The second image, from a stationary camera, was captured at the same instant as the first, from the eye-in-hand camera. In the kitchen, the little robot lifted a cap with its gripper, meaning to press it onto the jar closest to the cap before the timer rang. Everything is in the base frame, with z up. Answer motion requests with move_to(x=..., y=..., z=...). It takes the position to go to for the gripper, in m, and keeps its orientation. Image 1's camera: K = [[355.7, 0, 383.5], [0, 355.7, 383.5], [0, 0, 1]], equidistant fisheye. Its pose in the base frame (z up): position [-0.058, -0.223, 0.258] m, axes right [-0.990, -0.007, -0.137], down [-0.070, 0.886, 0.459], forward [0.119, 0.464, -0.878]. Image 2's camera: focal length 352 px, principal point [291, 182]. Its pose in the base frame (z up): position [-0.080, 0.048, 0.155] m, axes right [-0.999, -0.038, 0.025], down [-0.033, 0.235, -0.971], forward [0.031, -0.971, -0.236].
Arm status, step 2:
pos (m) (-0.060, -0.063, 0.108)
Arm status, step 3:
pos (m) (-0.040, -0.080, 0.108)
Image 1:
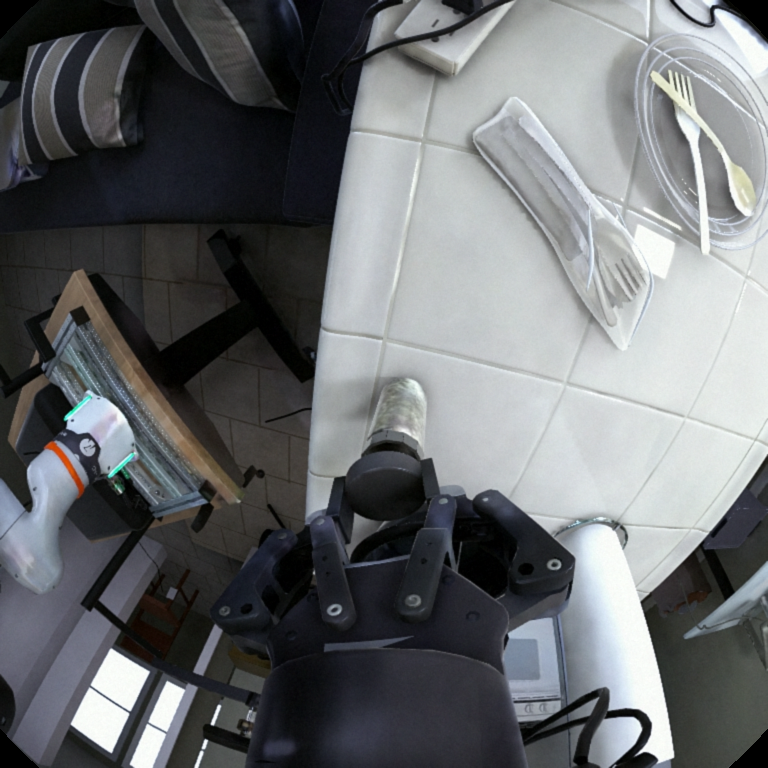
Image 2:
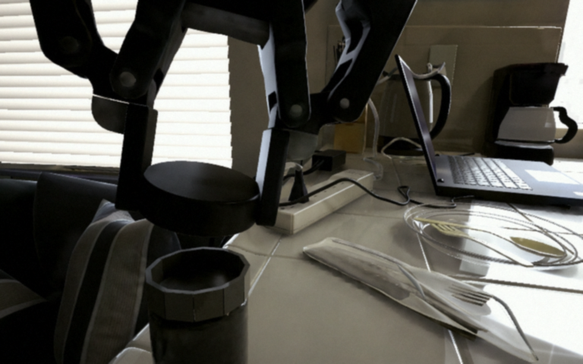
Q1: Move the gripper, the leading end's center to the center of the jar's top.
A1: move_to(x=-0.041, y=-0.073, z=0.087)

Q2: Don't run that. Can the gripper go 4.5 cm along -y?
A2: move_to(x=-0.040, y=-0.125, z=0.108)
